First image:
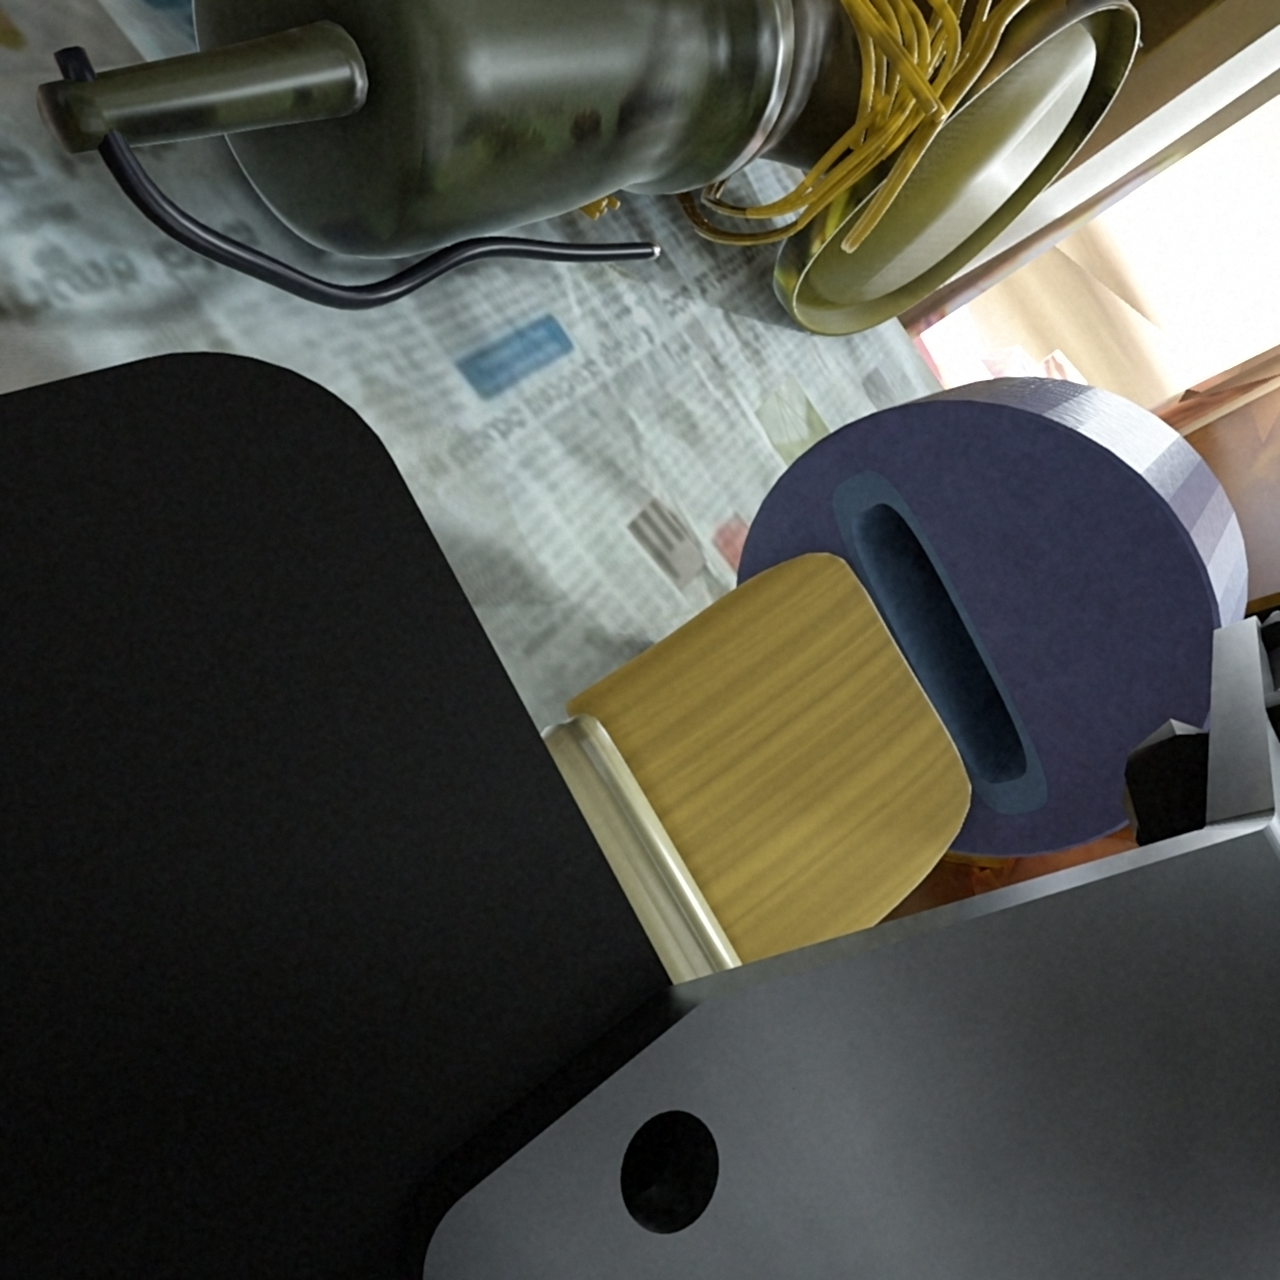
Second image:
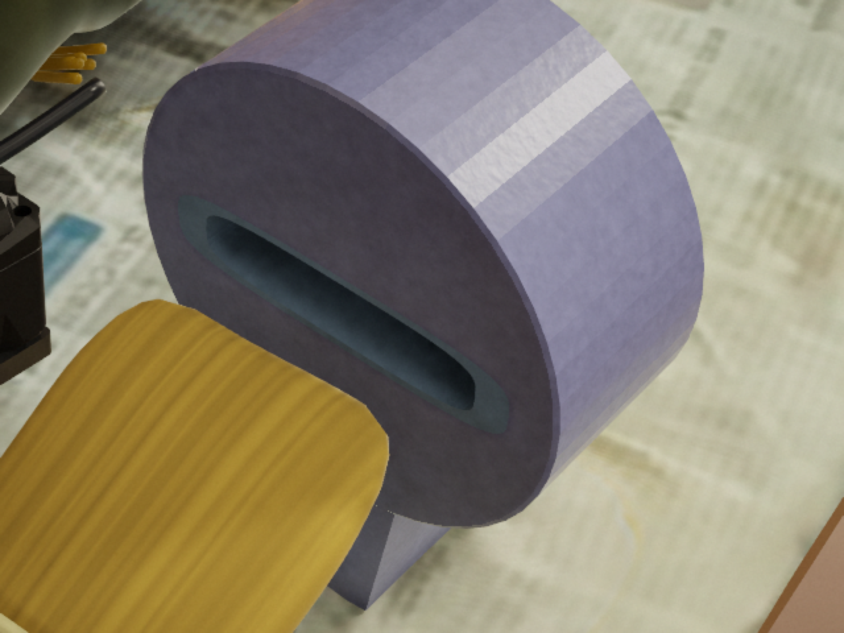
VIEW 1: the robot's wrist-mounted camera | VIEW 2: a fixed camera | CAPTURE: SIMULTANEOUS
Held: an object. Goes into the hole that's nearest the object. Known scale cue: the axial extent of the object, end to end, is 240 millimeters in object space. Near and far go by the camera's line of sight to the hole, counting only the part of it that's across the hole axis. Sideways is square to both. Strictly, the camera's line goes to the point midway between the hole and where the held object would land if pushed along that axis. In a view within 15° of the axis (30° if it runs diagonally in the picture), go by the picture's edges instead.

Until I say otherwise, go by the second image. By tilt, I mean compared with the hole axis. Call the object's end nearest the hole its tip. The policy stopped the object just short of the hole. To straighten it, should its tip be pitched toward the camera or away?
Its tip should be pitched away from the camera.
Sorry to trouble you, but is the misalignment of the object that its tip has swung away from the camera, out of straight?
No
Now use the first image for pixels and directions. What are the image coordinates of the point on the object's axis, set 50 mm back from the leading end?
(709, 819)
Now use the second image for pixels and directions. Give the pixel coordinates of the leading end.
(278, 355)
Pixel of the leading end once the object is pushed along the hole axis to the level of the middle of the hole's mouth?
(334, 310)
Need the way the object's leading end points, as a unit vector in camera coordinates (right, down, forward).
[0.56, -0.77, 0.29]
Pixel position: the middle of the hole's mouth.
(335, 309)
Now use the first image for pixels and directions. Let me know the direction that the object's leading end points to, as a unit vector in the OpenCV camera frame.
[0.77, -0.46, 0.43]
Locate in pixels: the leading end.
(909, 670)
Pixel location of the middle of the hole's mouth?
(937, 645)
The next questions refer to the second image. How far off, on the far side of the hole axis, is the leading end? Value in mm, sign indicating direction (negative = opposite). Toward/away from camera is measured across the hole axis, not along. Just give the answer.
0.2
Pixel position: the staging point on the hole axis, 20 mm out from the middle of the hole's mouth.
(255, 374)
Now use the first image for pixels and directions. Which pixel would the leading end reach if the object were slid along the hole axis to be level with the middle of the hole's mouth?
(936, 645)
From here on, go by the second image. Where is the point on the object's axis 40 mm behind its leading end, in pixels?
(131, 550)
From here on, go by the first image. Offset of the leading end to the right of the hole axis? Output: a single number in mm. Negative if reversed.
-0.2
